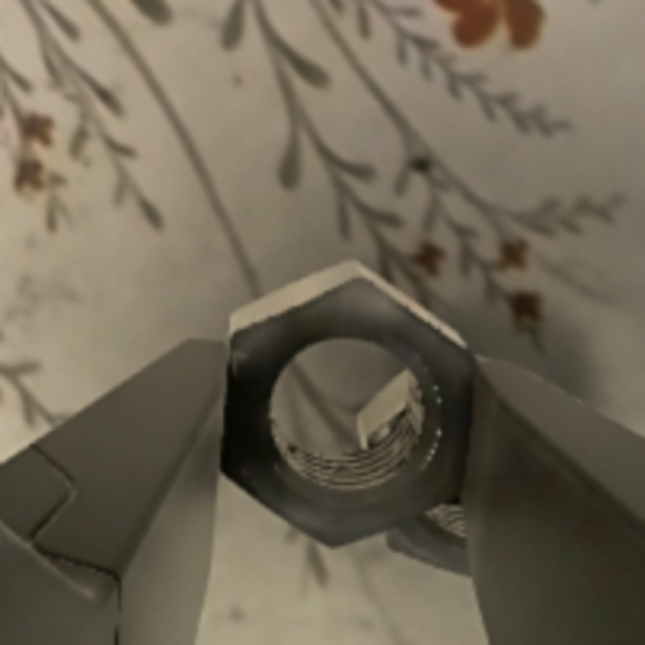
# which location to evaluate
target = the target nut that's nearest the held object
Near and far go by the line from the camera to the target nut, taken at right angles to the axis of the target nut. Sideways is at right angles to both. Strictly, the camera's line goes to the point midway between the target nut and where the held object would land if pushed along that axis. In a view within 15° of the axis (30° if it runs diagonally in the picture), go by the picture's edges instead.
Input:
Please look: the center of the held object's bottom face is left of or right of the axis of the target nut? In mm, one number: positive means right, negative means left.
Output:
-8
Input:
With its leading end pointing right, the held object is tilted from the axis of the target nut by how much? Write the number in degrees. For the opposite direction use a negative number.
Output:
1
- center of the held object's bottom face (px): (337,383)
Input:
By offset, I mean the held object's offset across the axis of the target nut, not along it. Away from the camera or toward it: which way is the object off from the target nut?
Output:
toward
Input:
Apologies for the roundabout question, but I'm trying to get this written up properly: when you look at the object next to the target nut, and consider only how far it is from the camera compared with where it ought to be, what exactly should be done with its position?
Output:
Move it farther from the camera
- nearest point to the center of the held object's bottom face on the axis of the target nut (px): (500,510)
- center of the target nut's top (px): (478,477)
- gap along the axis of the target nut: 10 mm
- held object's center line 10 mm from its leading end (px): (345,411)
